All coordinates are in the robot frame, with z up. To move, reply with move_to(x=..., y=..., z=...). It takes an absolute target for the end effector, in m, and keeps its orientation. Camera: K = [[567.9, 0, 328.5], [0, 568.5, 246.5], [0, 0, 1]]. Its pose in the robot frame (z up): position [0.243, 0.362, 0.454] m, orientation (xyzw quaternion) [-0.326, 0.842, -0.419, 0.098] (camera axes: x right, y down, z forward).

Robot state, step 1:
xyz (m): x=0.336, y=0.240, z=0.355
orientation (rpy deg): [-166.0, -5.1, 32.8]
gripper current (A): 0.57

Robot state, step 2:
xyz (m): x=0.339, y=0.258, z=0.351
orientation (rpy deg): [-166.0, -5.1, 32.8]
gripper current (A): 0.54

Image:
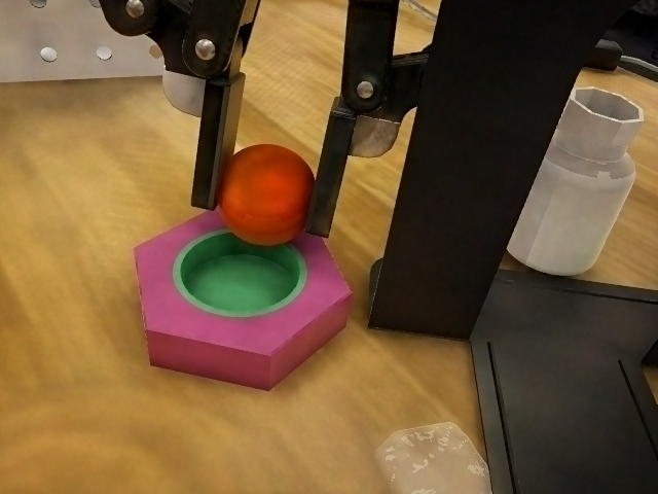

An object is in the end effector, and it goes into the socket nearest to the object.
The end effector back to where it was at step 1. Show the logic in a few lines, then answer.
Now at x=0.339, y=0.258, z=0.351
Move by x=-0.003, y=-0.018, z=0.004
x: 0.339 - 0.003 = 0.336
y: 0.258 - 0.018 = 0.240
z: 0.351 + 0.004 = 0.355
Answer: move_to(x=0.336, y=0.240, z=0.355)
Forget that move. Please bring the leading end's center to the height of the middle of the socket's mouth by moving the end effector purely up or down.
move_to(x=0.339, y=0.258, z=0.340)
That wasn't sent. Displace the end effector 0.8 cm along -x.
move_to(x=0.331, y=0.258, z=0.351)
